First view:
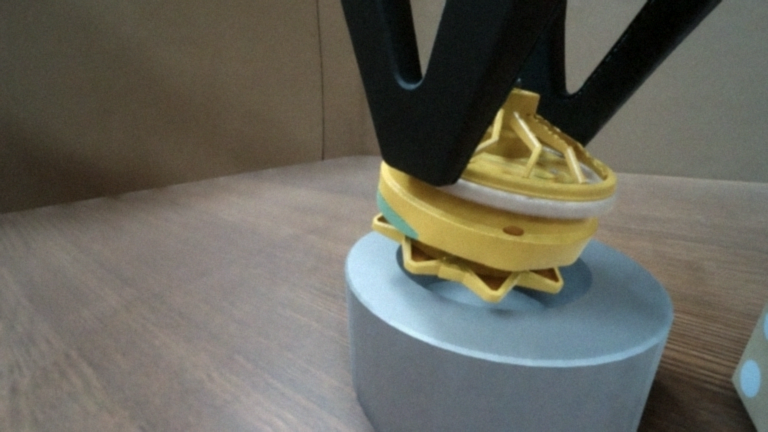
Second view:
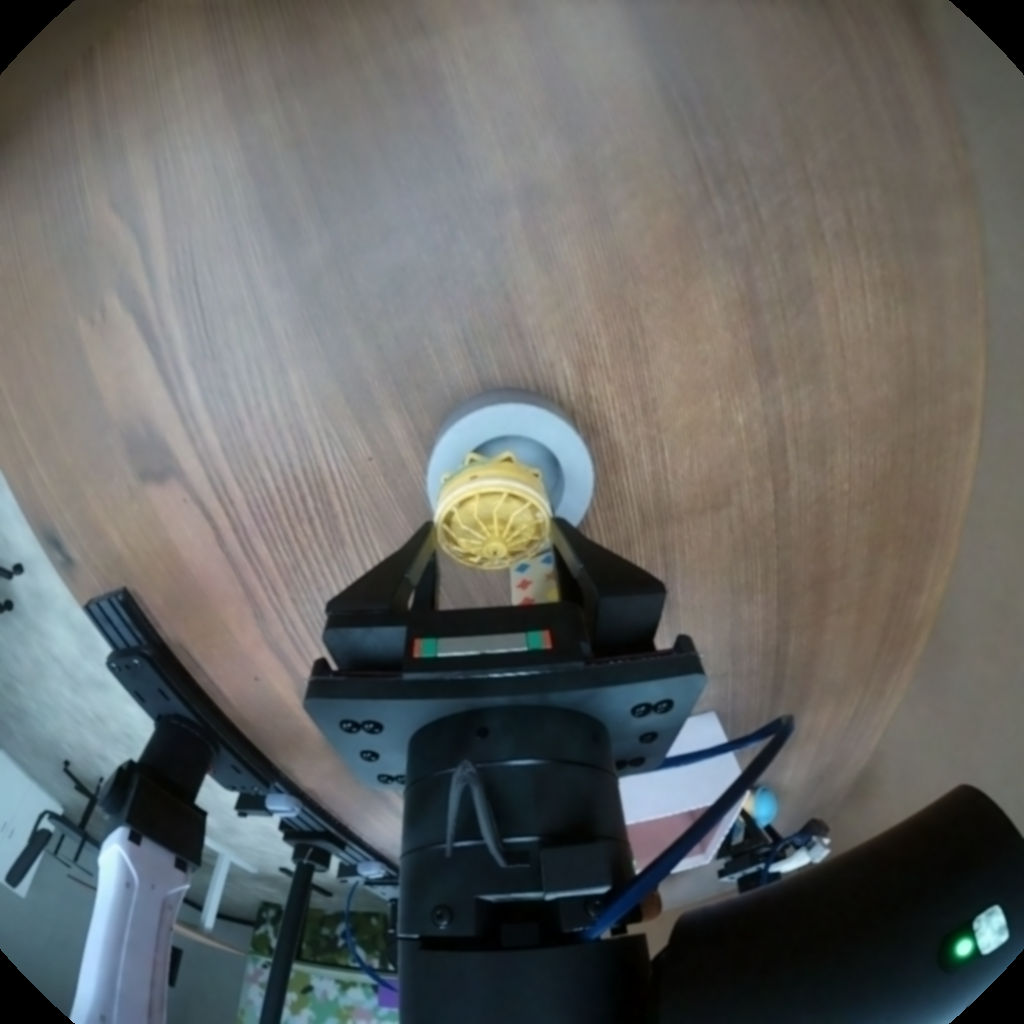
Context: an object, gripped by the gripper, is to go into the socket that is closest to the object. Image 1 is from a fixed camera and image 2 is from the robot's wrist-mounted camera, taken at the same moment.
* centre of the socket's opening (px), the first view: (485, 255)
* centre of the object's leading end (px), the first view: (465, 233)
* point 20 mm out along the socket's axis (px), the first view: (491, 188)
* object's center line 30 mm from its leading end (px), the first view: (504, 119)
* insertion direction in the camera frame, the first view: [0.02, 0.95, 0.31]
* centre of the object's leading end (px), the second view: (492, 493)
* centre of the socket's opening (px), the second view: (511, 486)
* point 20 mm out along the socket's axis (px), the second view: (513, 505)
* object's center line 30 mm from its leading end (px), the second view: (494, 540)
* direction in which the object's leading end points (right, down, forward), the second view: [-0.07, -0.67, 0.74]
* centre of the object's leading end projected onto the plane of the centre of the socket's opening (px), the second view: (491, 485)
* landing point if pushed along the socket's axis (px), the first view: (463, 264)
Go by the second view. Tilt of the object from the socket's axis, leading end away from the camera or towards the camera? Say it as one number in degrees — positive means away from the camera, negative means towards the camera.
-15
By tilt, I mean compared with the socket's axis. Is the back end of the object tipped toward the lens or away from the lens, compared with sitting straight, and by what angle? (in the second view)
Away from the lens, 15°
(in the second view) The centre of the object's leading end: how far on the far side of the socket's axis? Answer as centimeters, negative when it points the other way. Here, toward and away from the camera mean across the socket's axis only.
-0.12
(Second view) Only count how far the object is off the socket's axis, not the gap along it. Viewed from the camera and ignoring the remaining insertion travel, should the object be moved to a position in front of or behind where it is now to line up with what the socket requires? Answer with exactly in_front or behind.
behind
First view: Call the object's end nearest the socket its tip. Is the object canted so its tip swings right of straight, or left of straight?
Left
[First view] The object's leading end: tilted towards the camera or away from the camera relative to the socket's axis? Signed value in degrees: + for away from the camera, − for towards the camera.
+8
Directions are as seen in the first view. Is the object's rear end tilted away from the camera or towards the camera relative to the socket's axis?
towards
